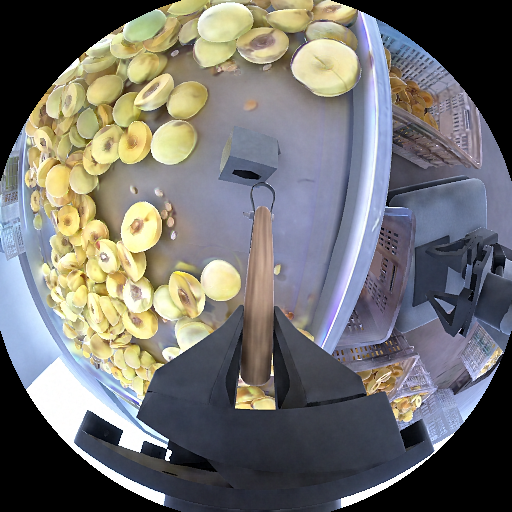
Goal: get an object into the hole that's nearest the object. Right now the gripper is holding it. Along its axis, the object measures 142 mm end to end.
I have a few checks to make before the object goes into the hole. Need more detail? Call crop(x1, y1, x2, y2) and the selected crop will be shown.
crop(200, 130, 330, 260)
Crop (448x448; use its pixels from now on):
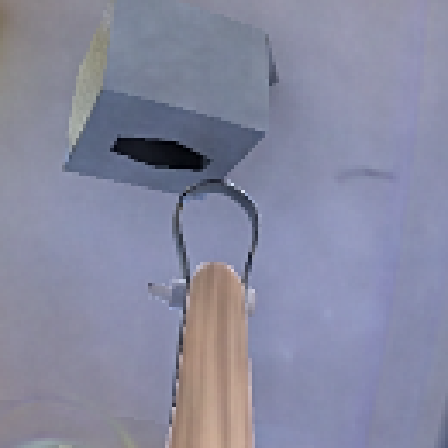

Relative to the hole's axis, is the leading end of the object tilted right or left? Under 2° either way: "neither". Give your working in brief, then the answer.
Leading end at (218, 184)
50 mm back along its center line: (210, 389)
If it were straight, that would be at (212, 398)
The difference has a component of 3.8 px left
At about 5.02 px/mm, that's 3.8 / 5.02 = 0.8 mm
Its rear end leans asin(0.8 / 50) = 1° that way, so its leading end points right
So: neither

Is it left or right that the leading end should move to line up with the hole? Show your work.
Leading end at (218, 184), hole at (161, 154)
Gap along the axis ≈ 8.2 mm
Pushed straight in, it lands at (218, 155)
Its miss has a component of 56.8 px right
Scale that way ≈ 4.3 px/mm
Offset = 56.8 / 4.3 = 13.2 mm
So: left

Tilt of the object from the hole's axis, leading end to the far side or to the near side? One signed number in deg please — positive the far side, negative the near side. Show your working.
If it were straight, the object would be seen about 59° from end-on
It's seen about 51° from end-on
Its rear end leans 59 - 51 = 8° to the near side, so its leading end points to the far side
So: +8

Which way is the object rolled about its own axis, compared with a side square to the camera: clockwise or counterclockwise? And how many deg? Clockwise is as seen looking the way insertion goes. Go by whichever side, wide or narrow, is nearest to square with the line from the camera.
clockwise, 10°

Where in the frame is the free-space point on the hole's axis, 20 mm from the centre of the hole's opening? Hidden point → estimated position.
(157, 228)

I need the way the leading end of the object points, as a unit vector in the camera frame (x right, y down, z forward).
[0.04, -0.96, 0.27]
